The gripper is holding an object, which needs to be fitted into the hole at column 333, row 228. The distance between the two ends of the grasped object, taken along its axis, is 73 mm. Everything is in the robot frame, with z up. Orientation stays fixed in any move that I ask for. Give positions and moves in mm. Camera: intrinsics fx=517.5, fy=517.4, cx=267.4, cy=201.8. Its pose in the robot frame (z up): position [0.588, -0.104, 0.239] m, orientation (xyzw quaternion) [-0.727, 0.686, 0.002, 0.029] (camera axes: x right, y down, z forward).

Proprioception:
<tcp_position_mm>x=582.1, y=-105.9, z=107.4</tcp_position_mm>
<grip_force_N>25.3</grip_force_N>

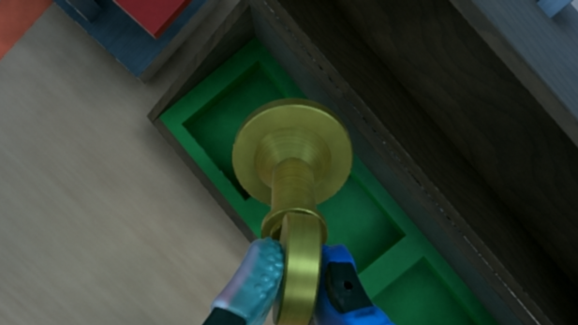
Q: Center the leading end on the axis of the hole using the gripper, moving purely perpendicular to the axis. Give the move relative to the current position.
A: x=-25.3, y=-18.9, z=0.0
